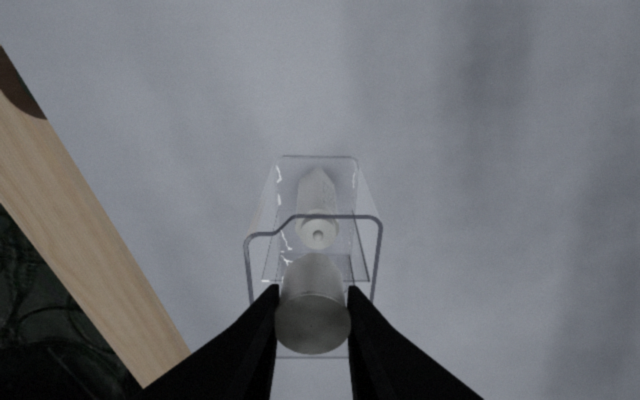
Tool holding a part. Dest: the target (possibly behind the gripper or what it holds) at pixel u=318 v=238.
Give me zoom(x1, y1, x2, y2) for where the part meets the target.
zoom(200, 220, 350, 370)
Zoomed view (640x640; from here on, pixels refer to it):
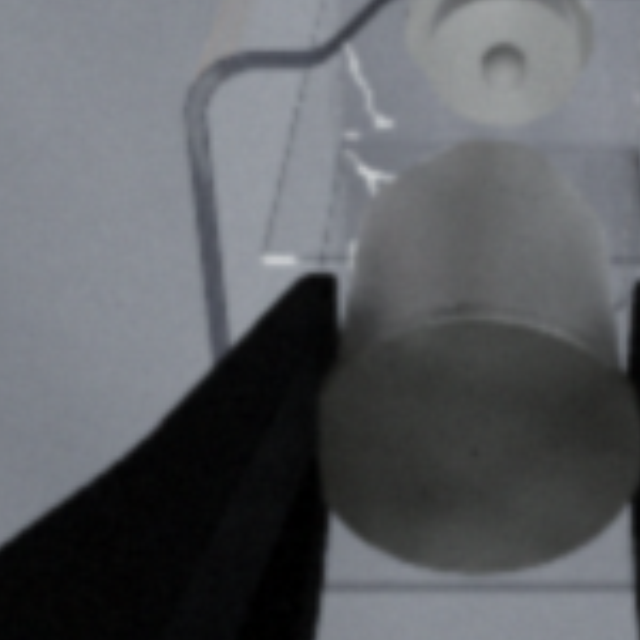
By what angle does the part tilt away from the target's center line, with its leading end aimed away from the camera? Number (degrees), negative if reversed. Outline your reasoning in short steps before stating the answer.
If it were straight, the part would be seen about 41° from end-on
It's seen about 37° from end-on
Its tail end leans 41 - 37 = 4° nearer to the camera, so its leading end points further from the camera
So: 4
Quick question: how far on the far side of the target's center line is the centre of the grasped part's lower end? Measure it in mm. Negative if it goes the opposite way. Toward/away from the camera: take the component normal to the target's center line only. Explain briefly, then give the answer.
Leading end at (481, 245), target at (503, 80)
Gap along the axis ≈ 33.1 mm
Pushed straight on, it lands at (484, 57)
Its miss has a component of 23.2 px nearer to the camera
Scale that way ≈ 6.96 px/mm
Offset = 23.2 / 6.96 = 3.3 mm
So: -3.3
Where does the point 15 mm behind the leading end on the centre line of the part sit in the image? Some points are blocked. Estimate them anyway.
(479, 353)
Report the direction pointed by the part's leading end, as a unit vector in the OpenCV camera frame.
[-0.01, -0.39, 0.92]
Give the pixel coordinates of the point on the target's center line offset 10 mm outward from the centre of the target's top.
(504, 130)
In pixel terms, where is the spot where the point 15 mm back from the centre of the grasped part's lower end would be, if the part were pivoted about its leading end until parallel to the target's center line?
(480, 362)
